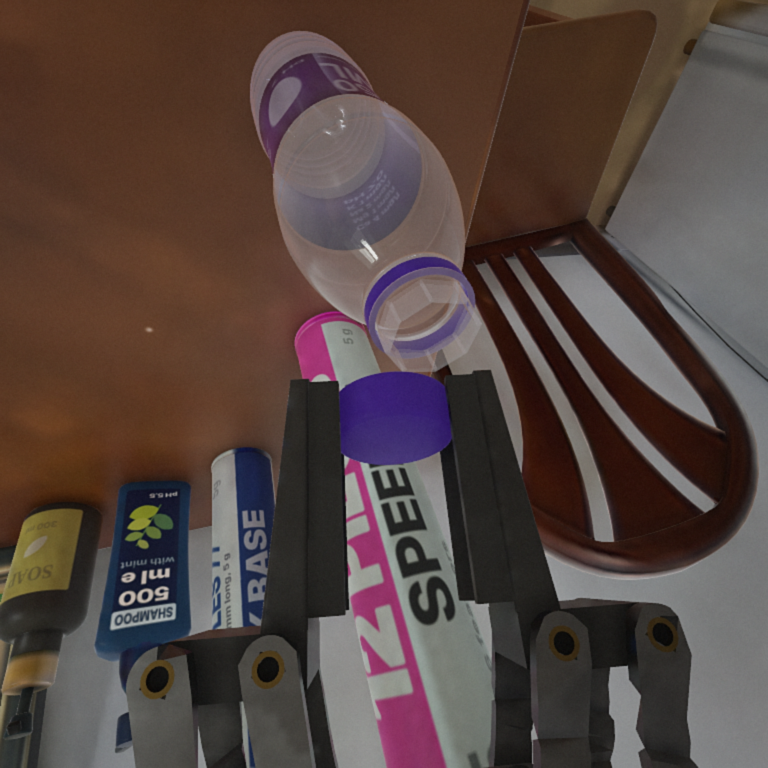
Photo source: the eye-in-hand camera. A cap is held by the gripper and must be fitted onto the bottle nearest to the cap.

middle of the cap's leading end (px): [391, 404]
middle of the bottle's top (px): [434, 338]
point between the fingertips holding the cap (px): [390, 397]
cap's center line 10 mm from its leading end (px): [394, 436]
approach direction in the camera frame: [-0.27, -0.72, 0.64]
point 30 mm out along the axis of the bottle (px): [480, 425]
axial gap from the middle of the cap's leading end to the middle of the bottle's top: 6.3 mm
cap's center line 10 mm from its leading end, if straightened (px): [401, 432]
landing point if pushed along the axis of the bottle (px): [385, 388]
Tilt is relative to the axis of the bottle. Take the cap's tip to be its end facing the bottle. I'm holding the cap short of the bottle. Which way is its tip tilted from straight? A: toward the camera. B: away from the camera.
A
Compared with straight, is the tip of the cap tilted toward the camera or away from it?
The tip is tilted 3.9° toward the camera.
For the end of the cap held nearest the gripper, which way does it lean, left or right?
left
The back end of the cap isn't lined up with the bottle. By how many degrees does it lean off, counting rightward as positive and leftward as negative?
-13.5°
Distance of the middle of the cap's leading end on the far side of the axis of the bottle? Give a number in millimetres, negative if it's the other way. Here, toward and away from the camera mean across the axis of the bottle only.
10.9
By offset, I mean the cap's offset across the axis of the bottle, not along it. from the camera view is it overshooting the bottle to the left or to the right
to the left
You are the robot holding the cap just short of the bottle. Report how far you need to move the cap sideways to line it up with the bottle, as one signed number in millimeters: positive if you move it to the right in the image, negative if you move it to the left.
+18.1 mm
